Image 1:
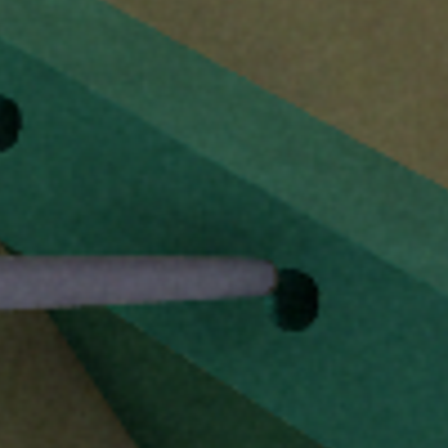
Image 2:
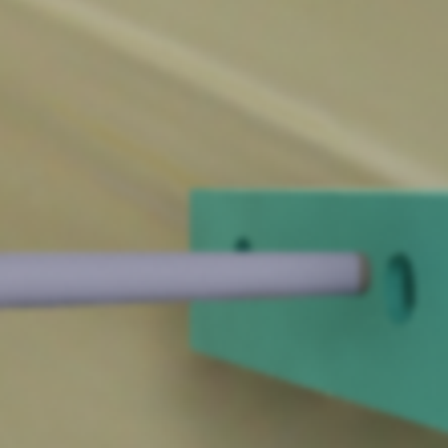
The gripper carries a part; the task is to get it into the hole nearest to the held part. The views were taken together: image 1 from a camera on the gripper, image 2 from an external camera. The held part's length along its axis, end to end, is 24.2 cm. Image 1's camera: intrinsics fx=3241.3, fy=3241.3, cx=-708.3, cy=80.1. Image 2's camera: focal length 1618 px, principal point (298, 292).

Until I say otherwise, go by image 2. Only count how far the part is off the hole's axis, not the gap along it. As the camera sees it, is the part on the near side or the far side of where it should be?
the far side
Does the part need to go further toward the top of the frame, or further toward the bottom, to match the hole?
Further toward the bottom
